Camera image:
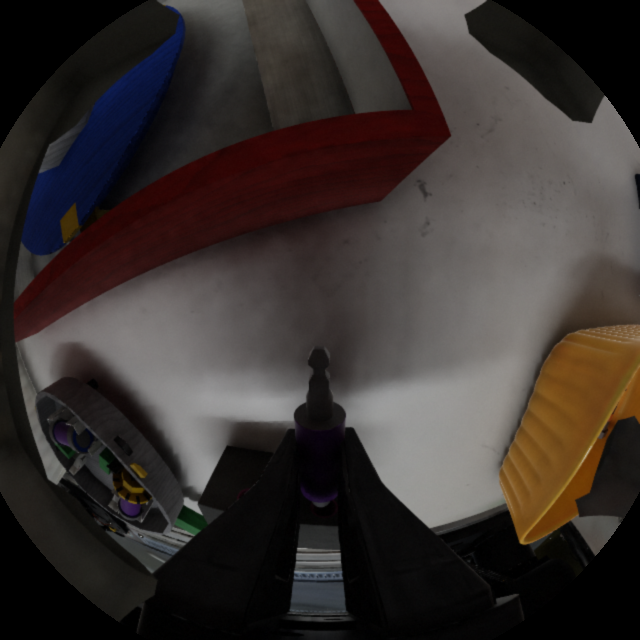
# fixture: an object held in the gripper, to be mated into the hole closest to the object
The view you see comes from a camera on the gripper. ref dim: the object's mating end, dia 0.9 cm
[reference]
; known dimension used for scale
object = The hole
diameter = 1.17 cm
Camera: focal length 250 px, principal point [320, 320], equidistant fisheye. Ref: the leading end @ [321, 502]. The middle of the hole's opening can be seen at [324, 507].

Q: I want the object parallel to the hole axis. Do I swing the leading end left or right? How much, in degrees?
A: 3° left

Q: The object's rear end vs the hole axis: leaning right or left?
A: Left

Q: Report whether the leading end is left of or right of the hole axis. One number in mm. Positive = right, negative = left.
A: -1.8

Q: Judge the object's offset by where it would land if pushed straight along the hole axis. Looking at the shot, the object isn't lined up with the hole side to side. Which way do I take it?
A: Right

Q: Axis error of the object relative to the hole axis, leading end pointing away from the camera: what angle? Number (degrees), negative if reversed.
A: 1

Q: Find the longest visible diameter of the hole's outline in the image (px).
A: 24

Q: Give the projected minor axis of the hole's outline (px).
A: 18

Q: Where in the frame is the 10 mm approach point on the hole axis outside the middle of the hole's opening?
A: [325, 496]

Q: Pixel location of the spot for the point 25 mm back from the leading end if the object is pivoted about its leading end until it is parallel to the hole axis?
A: [324, 472]

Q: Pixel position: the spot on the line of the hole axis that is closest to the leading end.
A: [324, 502]

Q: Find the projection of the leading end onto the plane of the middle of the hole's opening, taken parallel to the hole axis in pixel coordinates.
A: [320, 507]
